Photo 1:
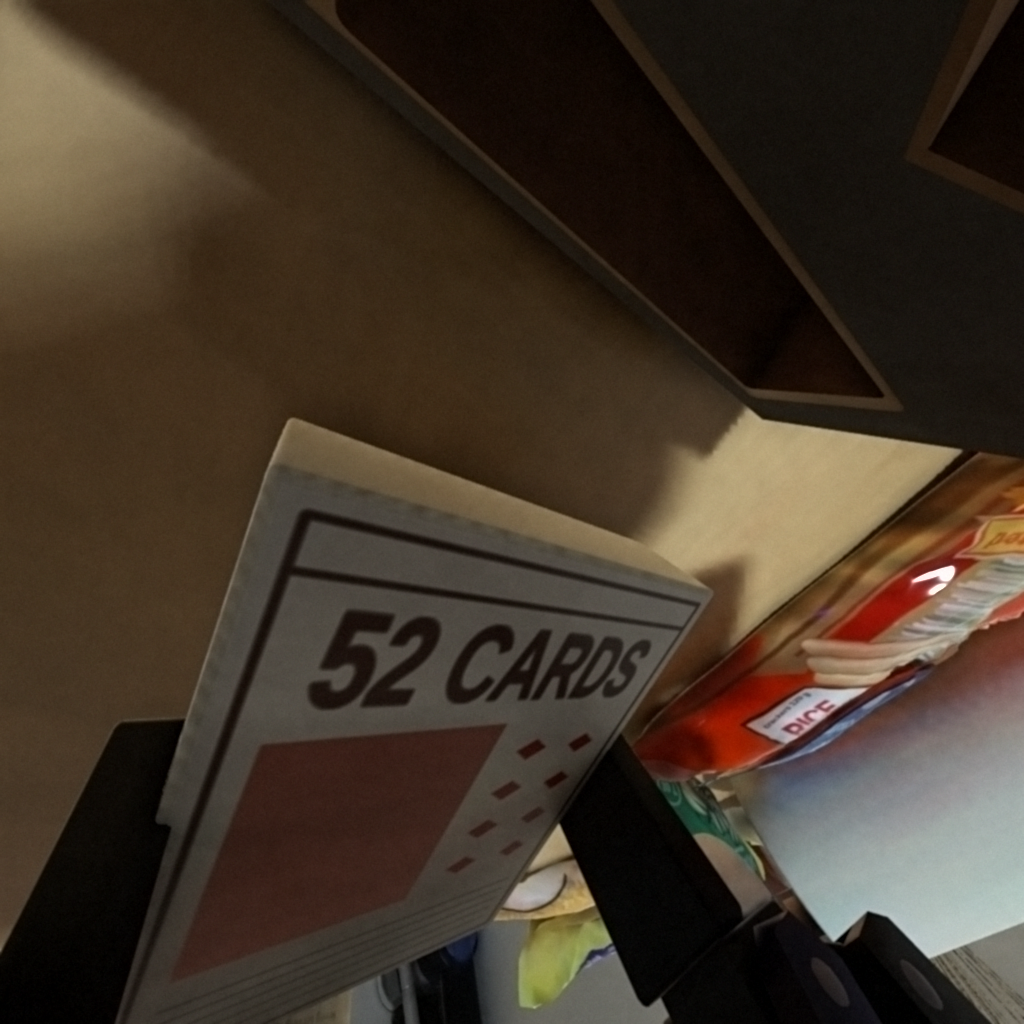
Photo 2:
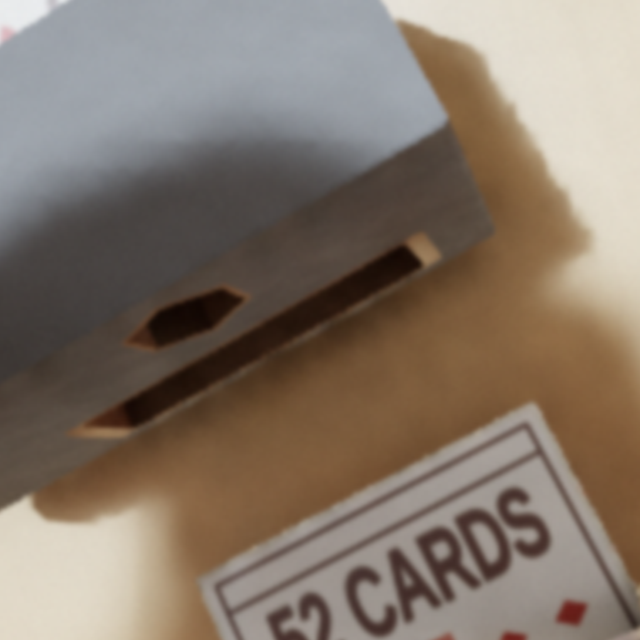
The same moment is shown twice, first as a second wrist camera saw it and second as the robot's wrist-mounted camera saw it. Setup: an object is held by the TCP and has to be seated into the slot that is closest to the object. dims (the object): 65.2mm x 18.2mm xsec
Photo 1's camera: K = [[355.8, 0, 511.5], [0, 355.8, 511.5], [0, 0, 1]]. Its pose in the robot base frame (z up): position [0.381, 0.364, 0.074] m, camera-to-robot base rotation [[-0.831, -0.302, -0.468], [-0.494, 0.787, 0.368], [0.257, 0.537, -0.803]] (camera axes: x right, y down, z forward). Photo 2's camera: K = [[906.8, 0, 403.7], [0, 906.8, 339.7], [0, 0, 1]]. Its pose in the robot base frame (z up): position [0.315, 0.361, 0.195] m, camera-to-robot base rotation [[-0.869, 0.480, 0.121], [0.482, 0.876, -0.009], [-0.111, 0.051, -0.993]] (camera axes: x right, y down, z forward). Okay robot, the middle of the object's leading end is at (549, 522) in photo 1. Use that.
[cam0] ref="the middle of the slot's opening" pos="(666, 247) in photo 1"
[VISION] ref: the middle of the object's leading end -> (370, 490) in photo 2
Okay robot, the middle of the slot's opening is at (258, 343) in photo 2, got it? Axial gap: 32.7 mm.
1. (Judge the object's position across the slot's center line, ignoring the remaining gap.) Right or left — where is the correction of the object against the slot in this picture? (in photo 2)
Left
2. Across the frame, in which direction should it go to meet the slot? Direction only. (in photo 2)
left
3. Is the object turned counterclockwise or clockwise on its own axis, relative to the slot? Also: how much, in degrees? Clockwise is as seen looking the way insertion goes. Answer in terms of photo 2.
5.9° clockwise
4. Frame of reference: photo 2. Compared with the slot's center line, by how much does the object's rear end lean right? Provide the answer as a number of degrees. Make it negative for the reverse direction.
0.2
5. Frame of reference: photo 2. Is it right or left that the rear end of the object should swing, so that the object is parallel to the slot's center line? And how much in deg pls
0.2° left
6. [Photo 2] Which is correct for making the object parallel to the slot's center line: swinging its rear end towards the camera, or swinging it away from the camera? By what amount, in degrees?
0.8° towards
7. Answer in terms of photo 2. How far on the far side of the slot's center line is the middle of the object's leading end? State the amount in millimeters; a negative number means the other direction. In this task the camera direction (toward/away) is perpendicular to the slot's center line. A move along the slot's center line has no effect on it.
2.6
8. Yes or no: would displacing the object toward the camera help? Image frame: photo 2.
Yes
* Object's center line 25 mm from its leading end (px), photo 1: (475, 663)
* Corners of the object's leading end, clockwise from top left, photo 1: (288, 414), (640, 541), (717, 592), (268, 464)
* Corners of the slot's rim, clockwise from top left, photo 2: (81, 426), (404, 242), (425, 265), (133, 429)
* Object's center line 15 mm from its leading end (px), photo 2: (408, 567)
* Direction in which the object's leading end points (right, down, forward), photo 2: [-0.45, -0.87, 0.19]
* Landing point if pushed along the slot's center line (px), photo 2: (292, 331)
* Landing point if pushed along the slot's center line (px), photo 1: (671, 287)
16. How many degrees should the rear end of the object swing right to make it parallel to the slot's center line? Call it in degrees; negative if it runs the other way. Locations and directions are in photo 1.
0.4
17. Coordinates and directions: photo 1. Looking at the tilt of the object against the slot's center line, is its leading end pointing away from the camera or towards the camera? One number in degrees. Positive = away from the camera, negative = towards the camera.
-0.7
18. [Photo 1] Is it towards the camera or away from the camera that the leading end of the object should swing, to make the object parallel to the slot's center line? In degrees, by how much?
0.7° away
